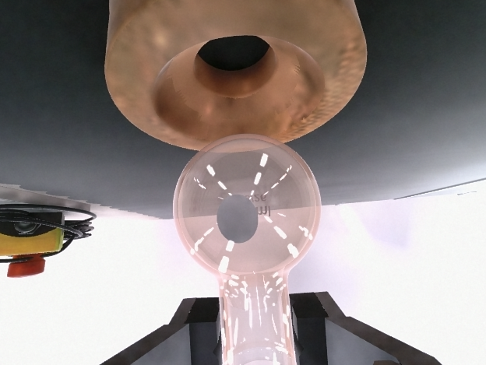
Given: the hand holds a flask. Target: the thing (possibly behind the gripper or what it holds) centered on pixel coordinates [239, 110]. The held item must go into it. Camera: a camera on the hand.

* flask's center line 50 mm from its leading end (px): (252, 277)
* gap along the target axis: 7 mm
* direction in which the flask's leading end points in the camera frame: [-0.08, -0.99, 0.13]
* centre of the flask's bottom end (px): (241, 137)
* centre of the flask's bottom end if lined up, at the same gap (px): (241, 127)
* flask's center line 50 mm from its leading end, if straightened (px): (254, 282)
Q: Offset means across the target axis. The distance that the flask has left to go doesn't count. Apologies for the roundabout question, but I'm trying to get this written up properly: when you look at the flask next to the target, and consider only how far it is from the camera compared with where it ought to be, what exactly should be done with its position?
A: Move it closer to the camera
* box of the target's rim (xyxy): [151, 36, 324, 144]
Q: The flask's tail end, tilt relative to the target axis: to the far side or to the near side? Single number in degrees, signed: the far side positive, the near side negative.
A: 7
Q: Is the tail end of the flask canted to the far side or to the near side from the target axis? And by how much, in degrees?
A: far side, 7 degrees
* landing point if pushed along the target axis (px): (239, 121)
